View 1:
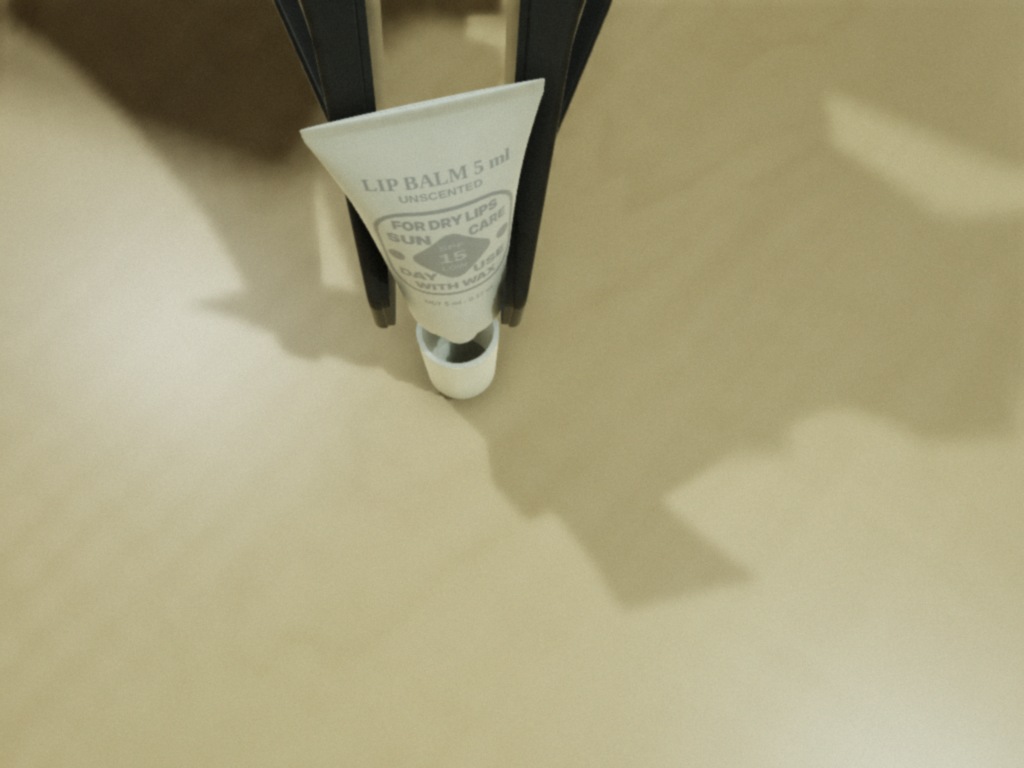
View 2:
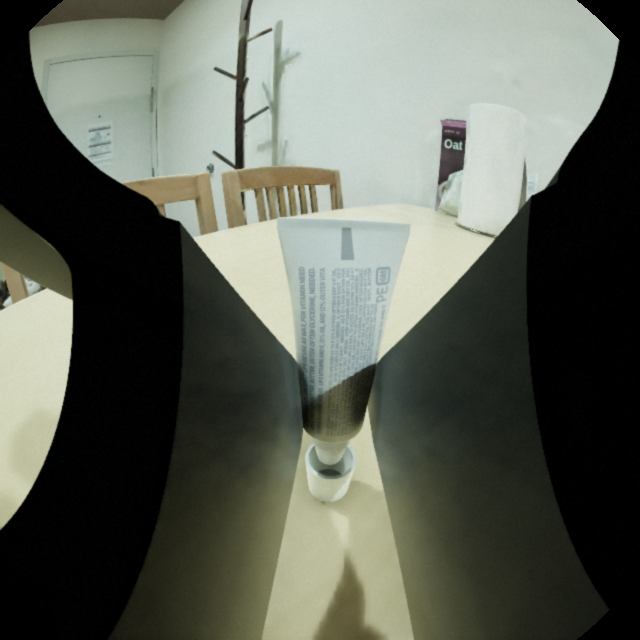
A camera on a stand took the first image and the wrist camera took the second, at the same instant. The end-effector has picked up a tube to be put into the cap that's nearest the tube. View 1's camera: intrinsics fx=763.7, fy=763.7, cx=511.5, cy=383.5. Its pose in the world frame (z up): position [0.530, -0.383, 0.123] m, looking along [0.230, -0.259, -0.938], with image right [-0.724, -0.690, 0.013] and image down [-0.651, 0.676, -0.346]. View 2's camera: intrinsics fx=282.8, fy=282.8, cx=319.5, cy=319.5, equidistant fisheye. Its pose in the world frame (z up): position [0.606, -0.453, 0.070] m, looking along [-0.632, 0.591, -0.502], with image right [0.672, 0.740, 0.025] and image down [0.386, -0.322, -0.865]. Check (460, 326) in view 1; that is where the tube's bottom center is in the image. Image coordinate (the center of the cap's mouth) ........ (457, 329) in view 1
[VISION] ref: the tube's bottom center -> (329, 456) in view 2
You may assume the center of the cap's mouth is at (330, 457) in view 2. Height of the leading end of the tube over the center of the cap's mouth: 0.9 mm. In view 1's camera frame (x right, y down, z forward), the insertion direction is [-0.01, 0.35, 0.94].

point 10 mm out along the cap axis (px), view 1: (454, 305)
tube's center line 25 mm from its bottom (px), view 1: (451, 268)
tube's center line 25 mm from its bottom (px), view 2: (335, 393)
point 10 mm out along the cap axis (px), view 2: (332, 438)
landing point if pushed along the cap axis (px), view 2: (329, 458)
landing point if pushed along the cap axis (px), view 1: (460, 328)

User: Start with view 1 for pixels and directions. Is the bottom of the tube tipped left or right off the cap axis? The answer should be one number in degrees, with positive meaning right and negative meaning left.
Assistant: 1

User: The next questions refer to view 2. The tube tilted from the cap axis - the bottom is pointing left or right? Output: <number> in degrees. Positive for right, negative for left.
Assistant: 0
